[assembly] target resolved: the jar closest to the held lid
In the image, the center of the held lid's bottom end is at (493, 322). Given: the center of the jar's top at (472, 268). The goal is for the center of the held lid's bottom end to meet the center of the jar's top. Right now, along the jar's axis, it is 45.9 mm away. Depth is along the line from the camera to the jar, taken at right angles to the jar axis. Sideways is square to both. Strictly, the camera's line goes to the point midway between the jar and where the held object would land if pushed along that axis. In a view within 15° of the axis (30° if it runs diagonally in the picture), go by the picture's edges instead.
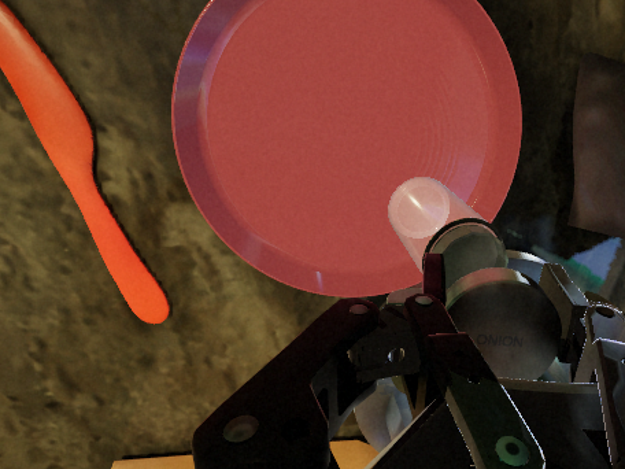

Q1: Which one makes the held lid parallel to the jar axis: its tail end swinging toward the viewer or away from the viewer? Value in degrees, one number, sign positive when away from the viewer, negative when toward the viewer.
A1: 16

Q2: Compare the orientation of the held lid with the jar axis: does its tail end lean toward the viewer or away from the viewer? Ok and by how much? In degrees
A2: toward, 16°

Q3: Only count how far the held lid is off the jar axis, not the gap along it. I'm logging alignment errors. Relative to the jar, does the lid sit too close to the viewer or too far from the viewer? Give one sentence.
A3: It sits too close to the viewer.

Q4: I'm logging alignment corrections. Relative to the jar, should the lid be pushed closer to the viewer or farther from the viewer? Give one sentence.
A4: It should be pushed farther from the viewer.

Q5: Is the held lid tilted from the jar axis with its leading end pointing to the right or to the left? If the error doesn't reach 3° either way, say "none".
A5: right

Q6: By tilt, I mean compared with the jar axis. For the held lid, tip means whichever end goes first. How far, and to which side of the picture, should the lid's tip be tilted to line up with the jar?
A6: 8° to the left

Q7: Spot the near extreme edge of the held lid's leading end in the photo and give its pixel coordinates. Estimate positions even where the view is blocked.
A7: (459, 278)

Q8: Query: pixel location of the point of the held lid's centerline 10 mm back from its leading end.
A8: (498, 336)

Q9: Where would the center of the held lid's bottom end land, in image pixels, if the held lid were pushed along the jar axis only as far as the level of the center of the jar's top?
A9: (450, 267)

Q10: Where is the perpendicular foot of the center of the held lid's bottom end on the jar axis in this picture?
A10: (519, 322)
